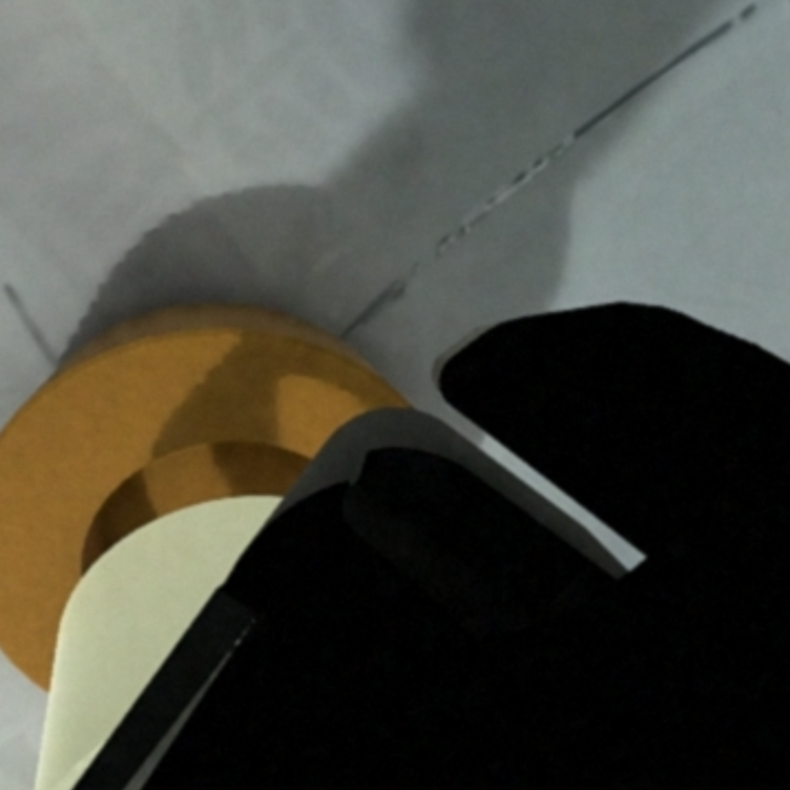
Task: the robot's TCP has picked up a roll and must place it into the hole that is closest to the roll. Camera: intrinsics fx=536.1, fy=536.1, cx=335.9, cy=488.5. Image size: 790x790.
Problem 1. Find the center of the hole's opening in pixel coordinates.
(235, 573)

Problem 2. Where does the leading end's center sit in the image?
(239, 632)

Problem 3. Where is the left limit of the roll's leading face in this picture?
(62, 667)

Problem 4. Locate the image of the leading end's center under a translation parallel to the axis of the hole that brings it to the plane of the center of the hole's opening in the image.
(235, 573)

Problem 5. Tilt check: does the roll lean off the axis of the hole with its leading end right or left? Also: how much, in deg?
Left, 6°

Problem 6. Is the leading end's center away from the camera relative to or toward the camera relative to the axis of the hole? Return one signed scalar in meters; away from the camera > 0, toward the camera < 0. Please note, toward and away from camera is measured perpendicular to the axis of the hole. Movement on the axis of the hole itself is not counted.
0.000

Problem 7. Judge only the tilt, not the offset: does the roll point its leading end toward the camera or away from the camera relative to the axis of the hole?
Toward

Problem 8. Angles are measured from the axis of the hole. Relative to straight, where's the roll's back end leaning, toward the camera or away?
It's leaning away from the camera.
